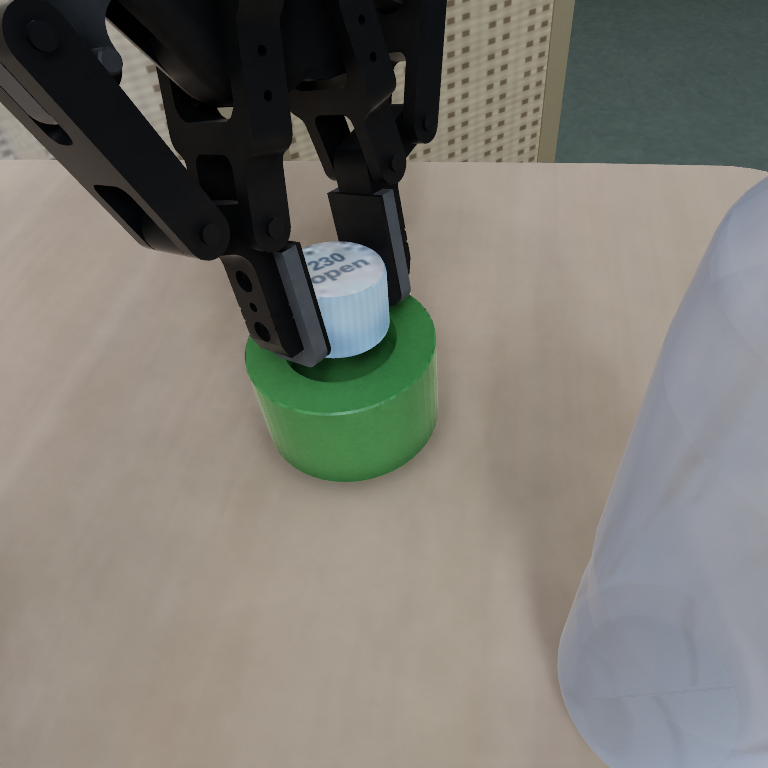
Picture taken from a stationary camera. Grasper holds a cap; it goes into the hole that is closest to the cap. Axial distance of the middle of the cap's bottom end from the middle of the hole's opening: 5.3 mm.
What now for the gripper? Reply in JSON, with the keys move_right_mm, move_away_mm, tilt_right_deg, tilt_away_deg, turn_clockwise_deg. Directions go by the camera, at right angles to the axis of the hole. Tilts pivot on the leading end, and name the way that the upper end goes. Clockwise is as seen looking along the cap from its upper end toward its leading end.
{"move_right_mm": -0.3, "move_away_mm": -0.9, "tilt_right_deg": -5, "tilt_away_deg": -5, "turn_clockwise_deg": 0}
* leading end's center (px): (337, 325)
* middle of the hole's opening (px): (339, 339)
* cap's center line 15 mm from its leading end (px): (334, 287)
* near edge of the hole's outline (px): (347, 381)
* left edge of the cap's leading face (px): (286, 332)
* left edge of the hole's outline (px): (282, 350)
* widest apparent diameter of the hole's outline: 115 px
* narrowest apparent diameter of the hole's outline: 79 px
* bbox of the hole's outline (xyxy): [282, 301, 397, 382]
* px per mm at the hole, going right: 3.0
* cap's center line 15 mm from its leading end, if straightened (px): (331, 290)
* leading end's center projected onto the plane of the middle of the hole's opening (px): (340, 337)
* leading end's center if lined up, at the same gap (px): (337, 327)
